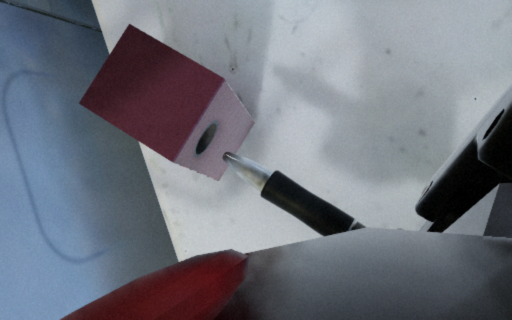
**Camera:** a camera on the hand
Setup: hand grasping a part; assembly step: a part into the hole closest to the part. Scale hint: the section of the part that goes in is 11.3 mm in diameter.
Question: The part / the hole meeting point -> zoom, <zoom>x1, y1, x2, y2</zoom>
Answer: <zoom>160, 50, 360, 250</zoom>
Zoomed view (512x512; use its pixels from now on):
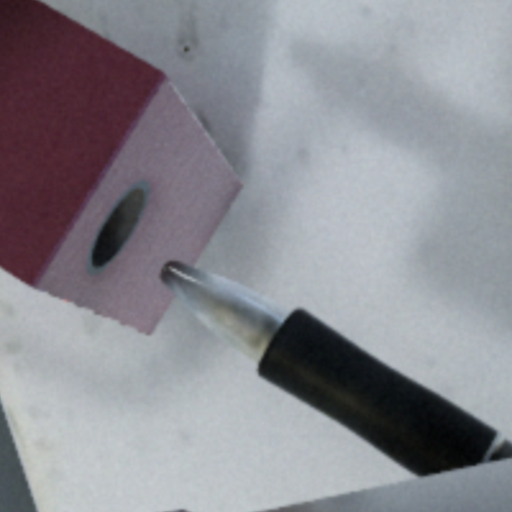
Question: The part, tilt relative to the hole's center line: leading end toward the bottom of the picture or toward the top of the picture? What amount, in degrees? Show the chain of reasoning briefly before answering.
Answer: Leading end at (164, 268)
30 mm back along its center line: (344, 381)
If it were straight, that would be at (345, 379)
The difference has a component of 1.9 px toward the bottom of the picture
At about 7.3 px/mm, that's 1.9 / 7.3 = 0.3 mm
Its rear end leans asin(0.3 / 30) = 1° that way, so its leading end points toward the top of the picture
So: Up, 1°
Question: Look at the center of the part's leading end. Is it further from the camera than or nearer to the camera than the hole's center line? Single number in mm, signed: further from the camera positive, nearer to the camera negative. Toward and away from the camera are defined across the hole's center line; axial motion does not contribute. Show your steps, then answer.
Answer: Leading end at (164, 268), hole at (118, 228)
Gap along the axis ≈ 11.3 mm
Pushed straight in, it lands at (99, 228)
Its miss has a component of 16.5 px nearer to the camera
Scale that way ≈ 2.06 px/mm
Offset = 16.5 / 2.06 = 8.0 mm
So: -8.0
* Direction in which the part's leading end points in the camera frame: [-0.84, -0.52, 0.18]
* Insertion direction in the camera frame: [-0.84, -0.51, 0.19]
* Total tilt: 1°
